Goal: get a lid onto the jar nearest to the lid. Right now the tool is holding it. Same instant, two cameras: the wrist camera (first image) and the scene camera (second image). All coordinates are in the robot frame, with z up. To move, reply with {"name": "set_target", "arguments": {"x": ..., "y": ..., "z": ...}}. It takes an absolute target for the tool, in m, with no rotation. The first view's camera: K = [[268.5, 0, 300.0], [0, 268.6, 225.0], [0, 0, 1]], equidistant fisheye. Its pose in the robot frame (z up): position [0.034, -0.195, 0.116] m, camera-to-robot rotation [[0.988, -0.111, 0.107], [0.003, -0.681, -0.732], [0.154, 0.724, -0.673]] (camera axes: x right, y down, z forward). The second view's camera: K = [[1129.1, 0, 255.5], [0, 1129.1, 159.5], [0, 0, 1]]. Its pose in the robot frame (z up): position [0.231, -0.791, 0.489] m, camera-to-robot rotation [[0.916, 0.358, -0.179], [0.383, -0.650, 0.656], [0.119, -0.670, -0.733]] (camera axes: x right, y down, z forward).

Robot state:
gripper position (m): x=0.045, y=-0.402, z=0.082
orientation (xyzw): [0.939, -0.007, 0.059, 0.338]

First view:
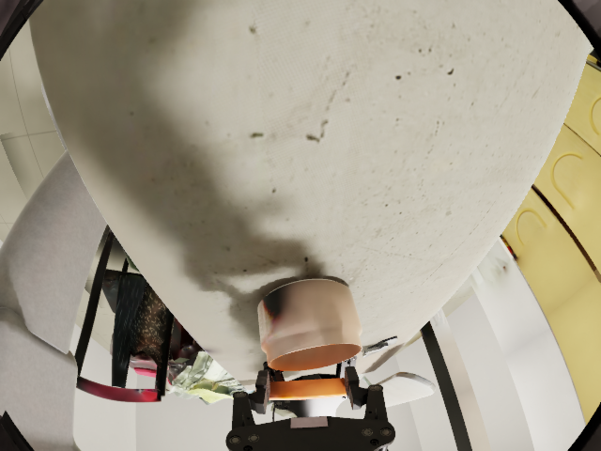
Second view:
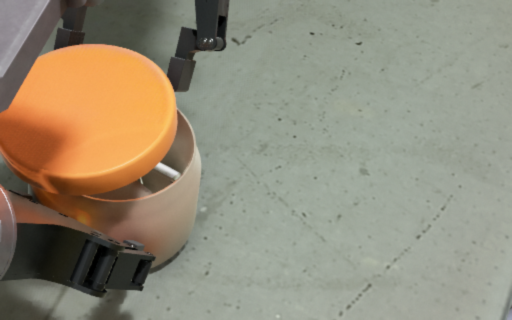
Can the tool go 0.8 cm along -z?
{"name": "set_target", "arguments": {"x": 0.045, "y": -0.402, "z": 0.074}}
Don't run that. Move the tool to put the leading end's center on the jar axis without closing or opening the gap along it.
{"name": "set_target", "arguments": {"x": 0.055, "y": -0.390, "z": 0.082}}
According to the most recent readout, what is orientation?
[0.939, -0.007, 0.059, 0.338]
